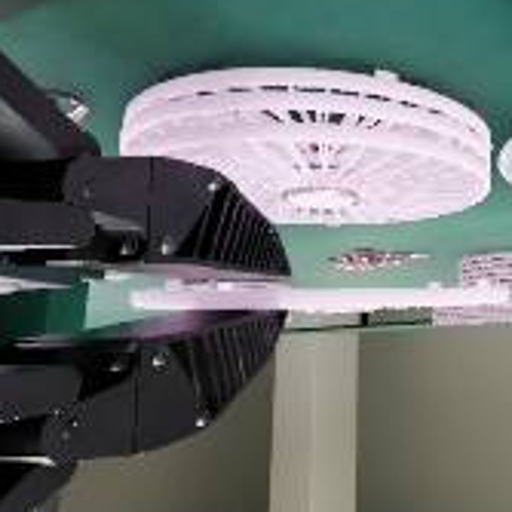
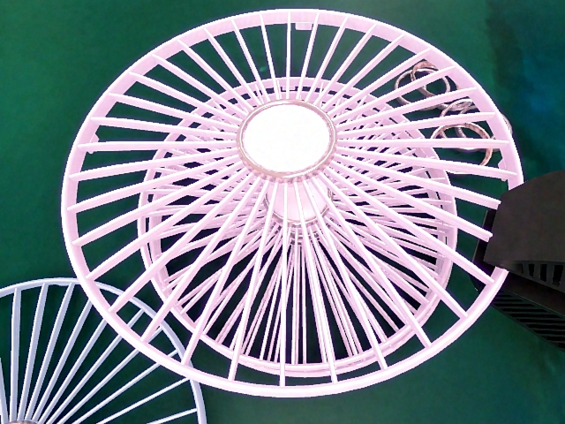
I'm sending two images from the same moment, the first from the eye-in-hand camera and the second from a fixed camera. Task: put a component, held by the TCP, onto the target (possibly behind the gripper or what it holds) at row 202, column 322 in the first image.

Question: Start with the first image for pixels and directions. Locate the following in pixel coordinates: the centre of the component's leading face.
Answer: (337, 281)
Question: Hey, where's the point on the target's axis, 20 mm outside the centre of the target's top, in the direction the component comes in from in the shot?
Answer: (320, 249)
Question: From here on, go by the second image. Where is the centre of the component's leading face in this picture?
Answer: (287, 158)
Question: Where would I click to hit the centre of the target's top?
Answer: (297, 191)
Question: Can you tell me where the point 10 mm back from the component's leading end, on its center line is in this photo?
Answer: (286, 139)
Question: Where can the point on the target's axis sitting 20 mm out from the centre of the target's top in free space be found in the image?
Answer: (300, 168)
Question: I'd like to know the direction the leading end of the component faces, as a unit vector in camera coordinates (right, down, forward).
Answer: [0.04, 0.46, 0.89]
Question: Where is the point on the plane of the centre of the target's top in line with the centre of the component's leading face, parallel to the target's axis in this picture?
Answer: (285, 200)
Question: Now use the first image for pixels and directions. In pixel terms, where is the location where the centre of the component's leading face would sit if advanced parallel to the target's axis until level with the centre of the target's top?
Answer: (338, 202)
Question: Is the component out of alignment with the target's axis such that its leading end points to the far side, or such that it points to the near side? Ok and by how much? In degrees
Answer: 5.2° to the near side
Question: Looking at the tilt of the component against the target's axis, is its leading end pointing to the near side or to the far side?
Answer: Near side
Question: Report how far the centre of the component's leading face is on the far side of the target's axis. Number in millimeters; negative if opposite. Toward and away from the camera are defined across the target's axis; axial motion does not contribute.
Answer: +0.1
